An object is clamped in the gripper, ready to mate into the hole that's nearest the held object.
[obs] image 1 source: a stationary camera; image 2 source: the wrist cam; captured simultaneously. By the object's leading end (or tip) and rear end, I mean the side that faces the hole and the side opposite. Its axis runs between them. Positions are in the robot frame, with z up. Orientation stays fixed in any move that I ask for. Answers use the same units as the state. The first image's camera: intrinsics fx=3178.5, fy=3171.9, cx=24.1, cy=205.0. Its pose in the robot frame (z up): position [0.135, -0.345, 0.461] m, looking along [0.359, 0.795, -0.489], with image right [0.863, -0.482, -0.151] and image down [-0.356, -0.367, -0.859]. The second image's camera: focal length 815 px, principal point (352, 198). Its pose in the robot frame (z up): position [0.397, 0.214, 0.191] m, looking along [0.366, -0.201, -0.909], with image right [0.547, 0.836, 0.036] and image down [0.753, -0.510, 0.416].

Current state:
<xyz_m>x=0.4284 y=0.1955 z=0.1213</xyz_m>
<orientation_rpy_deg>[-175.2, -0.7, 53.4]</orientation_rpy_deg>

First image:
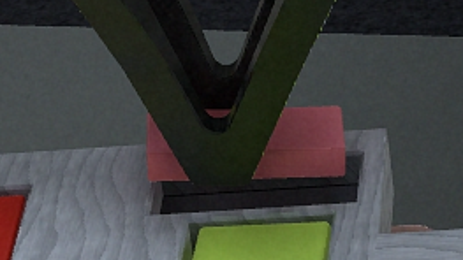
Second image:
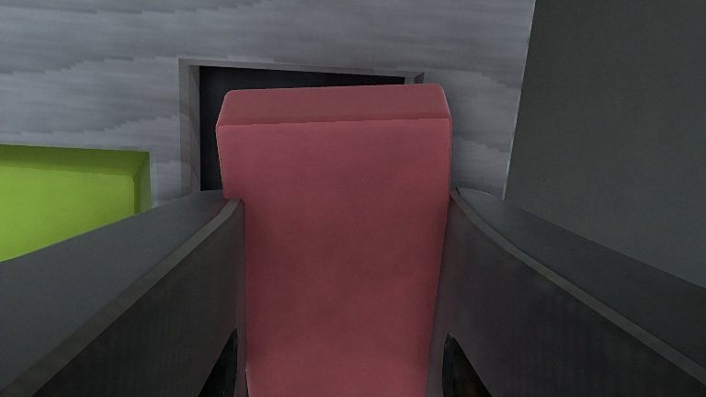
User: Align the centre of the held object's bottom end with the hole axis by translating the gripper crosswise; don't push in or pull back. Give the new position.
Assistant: x=0.4271 y=0.1902 z=0.1213

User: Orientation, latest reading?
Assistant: [-175.2, -0.7, 53.4]

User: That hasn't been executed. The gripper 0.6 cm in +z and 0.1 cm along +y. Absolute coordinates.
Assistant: x=0.4284 y=0.1965 z=0.1273
